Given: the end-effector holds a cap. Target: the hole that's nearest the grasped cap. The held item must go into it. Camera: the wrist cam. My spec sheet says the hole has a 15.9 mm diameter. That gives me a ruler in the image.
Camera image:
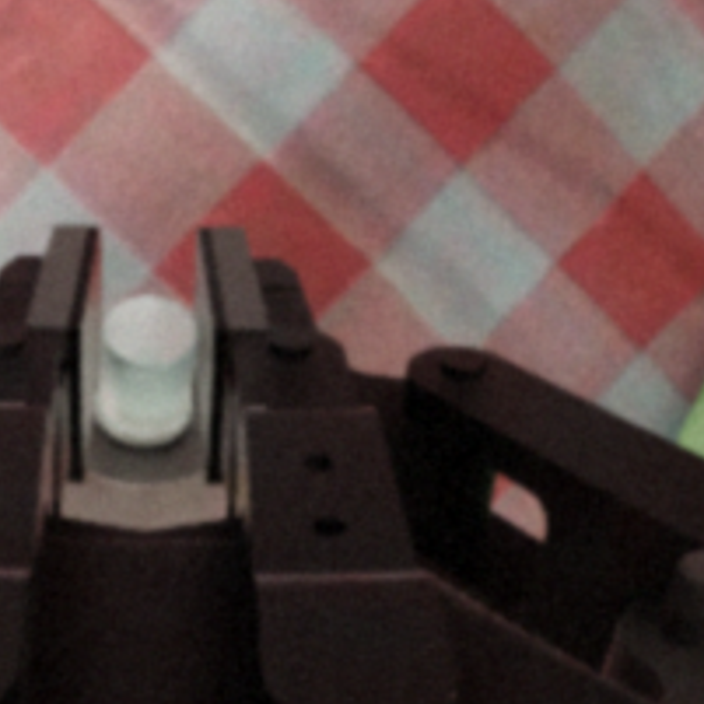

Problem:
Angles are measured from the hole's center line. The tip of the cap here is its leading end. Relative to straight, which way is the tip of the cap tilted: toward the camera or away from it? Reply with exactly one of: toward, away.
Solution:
away
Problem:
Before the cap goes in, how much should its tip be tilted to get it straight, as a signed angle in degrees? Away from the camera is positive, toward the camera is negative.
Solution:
-7°
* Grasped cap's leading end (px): (143, 408)
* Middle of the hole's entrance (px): (145, 415)
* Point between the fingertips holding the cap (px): (147, 305)
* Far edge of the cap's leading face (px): (145, 371)
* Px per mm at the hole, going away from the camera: 4.6
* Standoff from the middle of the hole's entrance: 1 mm
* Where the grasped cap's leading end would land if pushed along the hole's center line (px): (143, 412)
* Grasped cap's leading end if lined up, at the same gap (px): (145, 411)
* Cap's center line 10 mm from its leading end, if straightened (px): (145, 361)
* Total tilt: 7°
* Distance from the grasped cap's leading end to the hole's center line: 1 mm
